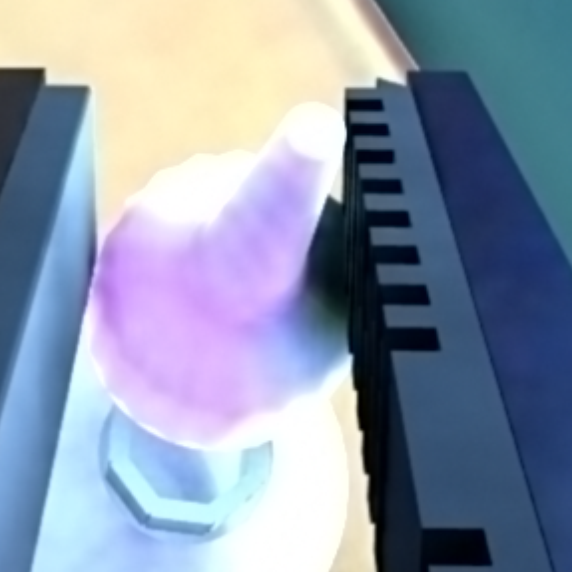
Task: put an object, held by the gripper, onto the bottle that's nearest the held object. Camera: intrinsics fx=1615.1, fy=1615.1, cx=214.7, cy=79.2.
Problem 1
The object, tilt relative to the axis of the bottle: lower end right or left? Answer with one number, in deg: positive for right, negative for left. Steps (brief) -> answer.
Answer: Lower end at (213, 322)
30 mm back along its center line: (287, 164)
If it were straight, that would be at (278, 155)
The difference has a component of 9.3 px right
At about 21.07 px/mm, that's 9.3 / 21.07 = 0.4 mm
Its upper end leans asin(0.4 / 30) = 1° that way, so its lower end points left
Answer: -1

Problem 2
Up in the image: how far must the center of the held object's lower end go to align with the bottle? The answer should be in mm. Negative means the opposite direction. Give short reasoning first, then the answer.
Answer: Lower end at (213, 322), bottle at (190, 440)
Gap along the axis ≈ 22.8 mm
Pushed straight on, it lands at (182, 400)
Its miss has a component of 39.6 px up in the image
Scale that way ≈ 13.08 px/mm
Offset = 39.6 / 13.08 = 3.0 mm
Answer: -3.0

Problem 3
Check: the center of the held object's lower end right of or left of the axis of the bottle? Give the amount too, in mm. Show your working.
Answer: Lower end at (213, 322), bottle at (190, 440)
Gap along the axis ≈ 22.8 mm
Pushed straight on, it lands at (182, 400)
Its miss has a component of 7.5 px left
Scale that way ≈ 13.03 px/mm
Offset = 7.5 / 13.03 = 0.6 mm
Answer: Left, 0.6 mm
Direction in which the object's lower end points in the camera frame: [-0.12, 0.39, 0.91]
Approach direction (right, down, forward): [-0.10, 0.40, 0.91]
